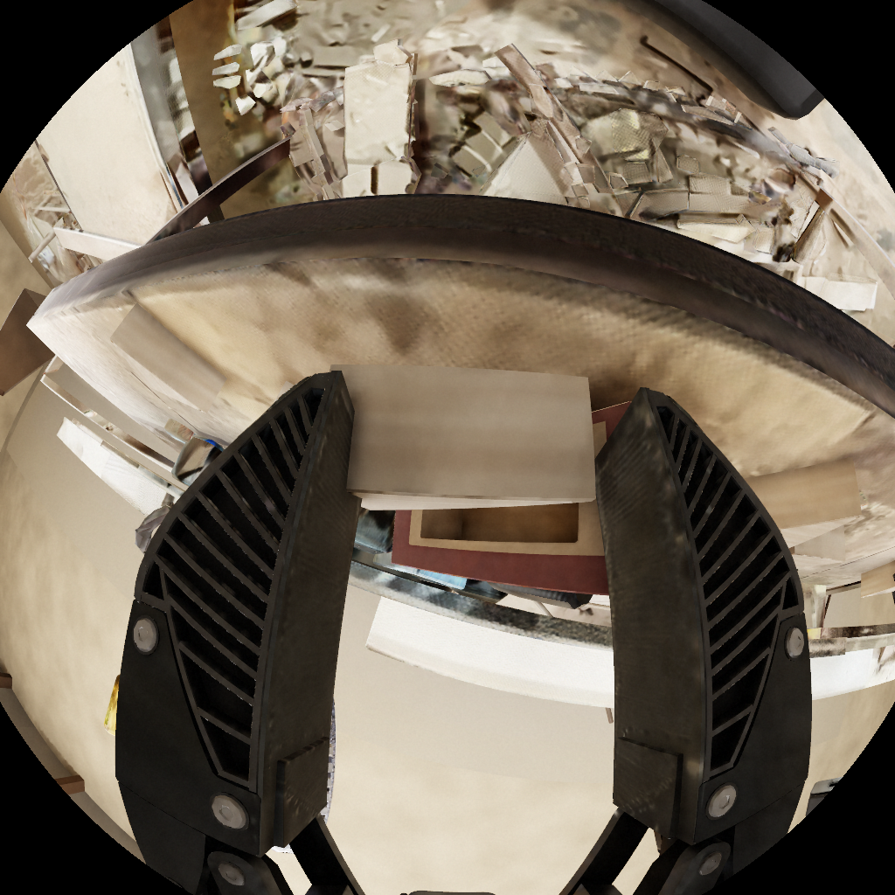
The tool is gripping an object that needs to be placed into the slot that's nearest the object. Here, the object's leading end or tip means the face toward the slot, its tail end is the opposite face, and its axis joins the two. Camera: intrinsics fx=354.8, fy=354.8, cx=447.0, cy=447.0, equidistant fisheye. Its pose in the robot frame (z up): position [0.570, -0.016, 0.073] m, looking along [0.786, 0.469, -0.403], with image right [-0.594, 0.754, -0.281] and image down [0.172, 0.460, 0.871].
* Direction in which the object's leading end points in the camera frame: [0.70, 0.21, 0.69]
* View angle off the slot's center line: 49°
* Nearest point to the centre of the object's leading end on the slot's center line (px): (410, 486)

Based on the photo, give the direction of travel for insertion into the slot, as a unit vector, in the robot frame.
[0.00, 0.97, -0.26]

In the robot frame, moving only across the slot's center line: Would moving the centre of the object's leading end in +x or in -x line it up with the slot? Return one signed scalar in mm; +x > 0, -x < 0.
20

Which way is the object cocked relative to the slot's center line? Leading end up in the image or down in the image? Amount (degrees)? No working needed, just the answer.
0°
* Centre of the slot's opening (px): (483, 500)

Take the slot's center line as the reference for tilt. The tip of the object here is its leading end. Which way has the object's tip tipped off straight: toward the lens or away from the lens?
Away from the lens, by 9°.

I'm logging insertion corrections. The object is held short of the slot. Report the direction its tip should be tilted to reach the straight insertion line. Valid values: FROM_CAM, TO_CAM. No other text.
TO_CAM
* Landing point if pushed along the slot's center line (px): (529, 478)

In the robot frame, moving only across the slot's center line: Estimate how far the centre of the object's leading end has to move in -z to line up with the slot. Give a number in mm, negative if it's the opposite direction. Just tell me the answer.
-5

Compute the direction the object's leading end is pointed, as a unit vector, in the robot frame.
[0.16, 0.94, -0.29]

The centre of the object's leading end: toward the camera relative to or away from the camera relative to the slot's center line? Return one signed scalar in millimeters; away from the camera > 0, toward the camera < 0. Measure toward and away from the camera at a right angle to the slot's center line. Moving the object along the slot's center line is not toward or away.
-18

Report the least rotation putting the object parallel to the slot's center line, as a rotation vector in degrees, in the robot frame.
[2, 2, 9]
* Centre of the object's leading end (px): (454, 459)

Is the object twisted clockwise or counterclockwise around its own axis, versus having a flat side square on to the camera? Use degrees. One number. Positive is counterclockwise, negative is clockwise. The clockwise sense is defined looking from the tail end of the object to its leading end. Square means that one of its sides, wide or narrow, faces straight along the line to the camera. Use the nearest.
17
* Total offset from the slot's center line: 20 mm
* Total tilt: 9°
